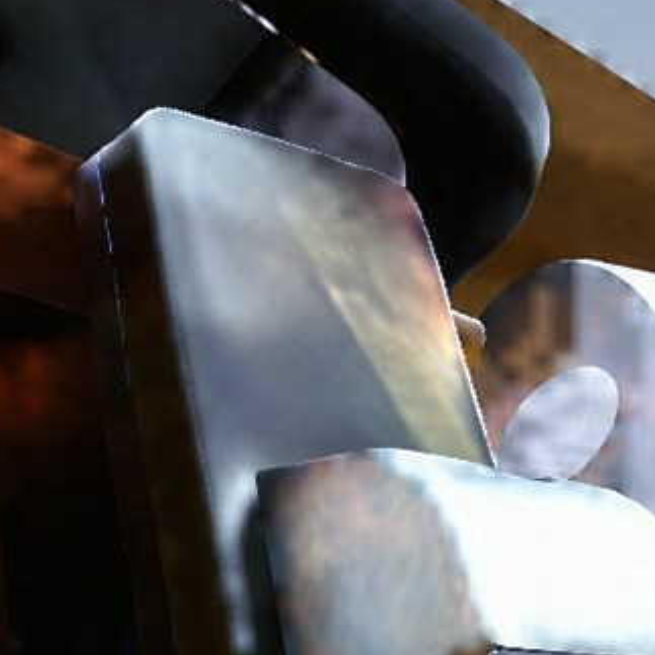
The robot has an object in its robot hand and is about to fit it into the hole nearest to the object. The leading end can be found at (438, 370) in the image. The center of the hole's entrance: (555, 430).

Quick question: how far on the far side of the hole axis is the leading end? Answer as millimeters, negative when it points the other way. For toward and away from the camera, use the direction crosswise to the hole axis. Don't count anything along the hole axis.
2.0

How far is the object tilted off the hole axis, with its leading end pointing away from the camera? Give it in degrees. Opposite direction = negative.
-2

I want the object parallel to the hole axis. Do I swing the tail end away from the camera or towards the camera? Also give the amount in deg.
Towards, 2°

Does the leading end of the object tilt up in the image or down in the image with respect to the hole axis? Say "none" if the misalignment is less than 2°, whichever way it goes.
Down
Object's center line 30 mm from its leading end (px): (86, 241)
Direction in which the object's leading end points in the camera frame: [0.75, 0.38, 0.54]
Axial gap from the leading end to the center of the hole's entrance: 10.7 mm
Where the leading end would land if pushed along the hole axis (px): (541, 385)
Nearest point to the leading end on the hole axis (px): (451, 418)
